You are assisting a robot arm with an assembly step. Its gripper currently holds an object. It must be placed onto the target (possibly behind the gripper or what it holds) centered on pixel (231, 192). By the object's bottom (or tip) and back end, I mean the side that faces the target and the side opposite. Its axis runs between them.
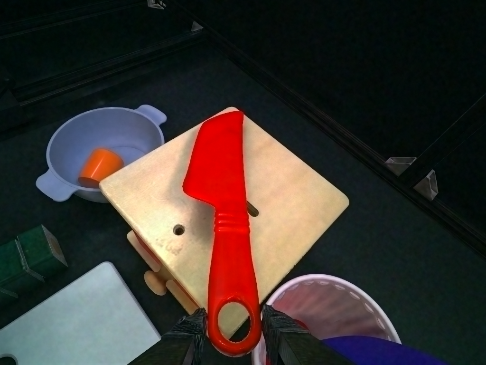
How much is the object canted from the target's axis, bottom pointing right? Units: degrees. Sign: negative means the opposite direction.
2

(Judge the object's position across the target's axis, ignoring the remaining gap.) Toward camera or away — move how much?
18.9 mm away from the camera.

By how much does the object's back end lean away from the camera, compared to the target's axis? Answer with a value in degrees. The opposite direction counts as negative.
11

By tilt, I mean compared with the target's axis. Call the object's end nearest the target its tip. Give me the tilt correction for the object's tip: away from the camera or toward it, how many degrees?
Away from the camera, 11°
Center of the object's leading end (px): [232, 191]
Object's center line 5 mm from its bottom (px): [233, 185]
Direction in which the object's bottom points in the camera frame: [-0.13, 0.71, 0.70]
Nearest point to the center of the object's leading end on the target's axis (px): [235, 169]
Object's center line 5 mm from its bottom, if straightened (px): [233, 187]
